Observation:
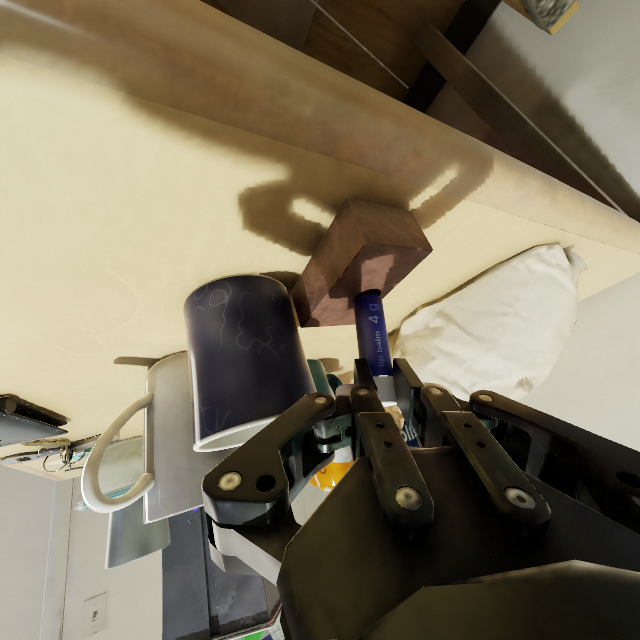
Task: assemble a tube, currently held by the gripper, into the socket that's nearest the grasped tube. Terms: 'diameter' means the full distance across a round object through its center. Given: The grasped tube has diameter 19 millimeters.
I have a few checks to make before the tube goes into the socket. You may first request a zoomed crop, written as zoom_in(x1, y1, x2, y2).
zoom_in(310, 260, 470, 420)
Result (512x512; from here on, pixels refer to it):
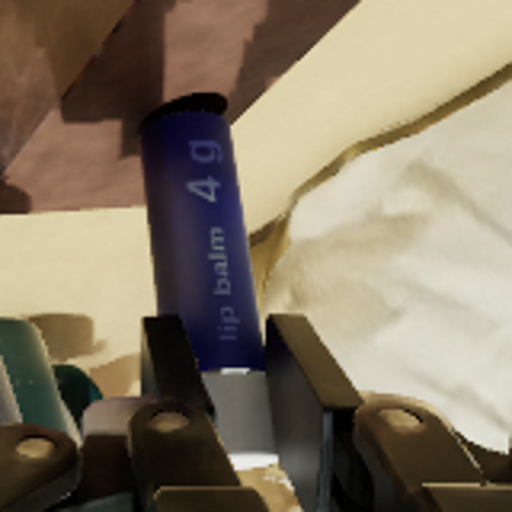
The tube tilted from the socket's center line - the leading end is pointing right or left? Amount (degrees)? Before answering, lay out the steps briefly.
Leading end at [184, 131]
50 mm back along its center line: [214, 370]
If it were straight, that would be at [277, 358]
The difference has a component of 62.6 px left
At about 5.45 px/mm, that's 62.6 / 5.45 = 11.5 mm
Its back end leans asin(11.5 / 50) = 13° that way, so its leading end points right
So: Right, 13°
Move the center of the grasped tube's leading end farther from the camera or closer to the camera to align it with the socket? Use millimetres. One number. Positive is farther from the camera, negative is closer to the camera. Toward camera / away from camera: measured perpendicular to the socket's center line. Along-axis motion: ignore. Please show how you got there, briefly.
Leading end at [184, 131], socket at [181, 119]
Gap along the axis ≈ 2.9 mm
Pushed straight in, it lands at [179, 119]
Its miss has a component of 0.5 px closer to the camera
Scale that way ≈ 2.05 px/mm
Offset = 0.5 / 2.05 = 0.2 mm
So: 0.2
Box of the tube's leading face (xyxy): [138, 109, 230, 151]
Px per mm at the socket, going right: 4.9
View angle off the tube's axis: 63°
